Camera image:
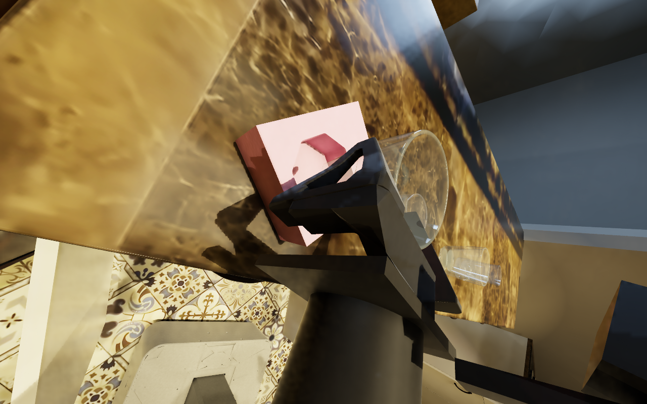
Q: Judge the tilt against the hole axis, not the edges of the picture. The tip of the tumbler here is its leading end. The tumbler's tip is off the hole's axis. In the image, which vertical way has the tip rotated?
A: Up
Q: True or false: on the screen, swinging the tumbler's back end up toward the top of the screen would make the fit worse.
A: False
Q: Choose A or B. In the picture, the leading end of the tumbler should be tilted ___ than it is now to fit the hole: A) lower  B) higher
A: A
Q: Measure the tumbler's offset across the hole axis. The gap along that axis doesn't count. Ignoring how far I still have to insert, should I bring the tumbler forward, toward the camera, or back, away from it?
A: I should bring it forward.
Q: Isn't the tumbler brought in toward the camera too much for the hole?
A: No
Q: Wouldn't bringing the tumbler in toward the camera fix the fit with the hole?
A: Yes
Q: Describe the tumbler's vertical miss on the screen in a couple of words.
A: Too far down
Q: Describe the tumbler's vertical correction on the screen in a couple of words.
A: Move it up
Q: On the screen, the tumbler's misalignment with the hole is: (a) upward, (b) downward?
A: (b) downward
